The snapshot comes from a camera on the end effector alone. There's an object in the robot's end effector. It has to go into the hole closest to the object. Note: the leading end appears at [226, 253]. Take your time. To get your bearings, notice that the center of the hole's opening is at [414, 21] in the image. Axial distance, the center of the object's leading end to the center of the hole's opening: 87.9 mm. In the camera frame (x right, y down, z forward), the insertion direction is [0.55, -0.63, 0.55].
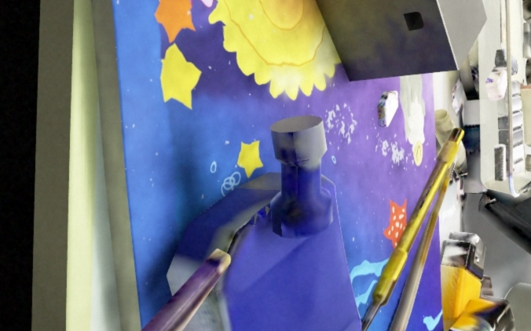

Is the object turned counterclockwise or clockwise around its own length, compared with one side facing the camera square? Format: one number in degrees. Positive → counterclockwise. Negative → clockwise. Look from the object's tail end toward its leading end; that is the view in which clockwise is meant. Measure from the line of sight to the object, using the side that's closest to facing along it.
34.8

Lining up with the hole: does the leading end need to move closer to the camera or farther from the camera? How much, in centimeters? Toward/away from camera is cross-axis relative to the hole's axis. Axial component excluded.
0.47 cm closer

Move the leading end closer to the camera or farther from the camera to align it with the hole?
closer

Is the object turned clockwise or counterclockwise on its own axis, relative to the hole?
clockwise

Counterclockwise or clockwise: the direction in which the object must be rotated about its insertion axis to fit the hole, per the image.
counterclockwise

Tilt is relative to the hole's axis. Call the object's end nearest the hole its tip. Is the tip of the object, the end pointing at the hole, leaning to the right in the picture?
Yes

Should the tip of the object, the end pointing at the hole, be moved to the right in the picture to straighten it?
No

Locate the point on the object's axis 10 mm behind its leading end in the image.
[194, 293]

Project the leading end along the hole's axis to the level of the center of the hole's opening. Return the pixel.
[394, 25]

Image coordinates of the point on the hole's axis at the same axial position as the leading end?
[247, 257]
